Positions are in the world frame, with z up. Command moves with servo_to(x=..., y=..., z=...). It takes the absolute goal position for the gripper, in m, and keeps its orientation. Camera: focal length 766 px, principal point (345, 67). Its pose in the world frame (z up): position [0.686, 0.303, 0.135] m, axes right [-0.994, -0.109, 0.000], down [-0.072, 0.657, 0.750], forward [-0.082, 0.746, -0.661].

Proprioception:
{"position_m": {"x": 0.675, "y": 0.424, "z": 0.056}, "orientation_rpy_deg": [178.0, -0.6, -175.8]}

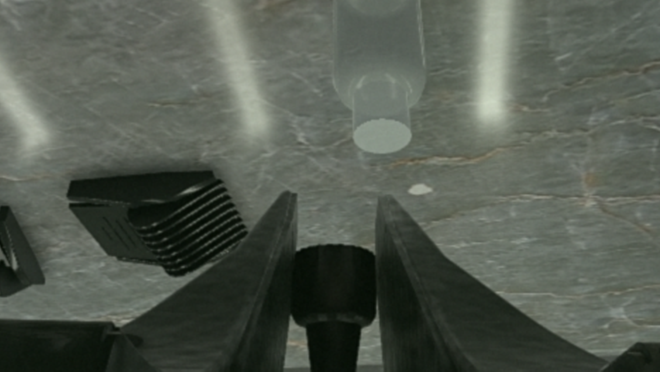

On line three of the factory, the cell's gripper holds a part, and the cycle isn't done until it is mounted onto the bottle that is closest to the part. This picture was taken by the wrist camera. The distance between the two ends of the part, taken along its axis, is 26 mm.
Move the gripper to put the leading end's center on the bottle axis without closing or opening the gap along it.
servo_to(x=0.666, y=0.418, z=0.056)
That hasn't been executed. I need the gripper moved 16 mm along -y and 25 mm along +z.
servo_to(x=0.675, y=0.408, z=0.081)
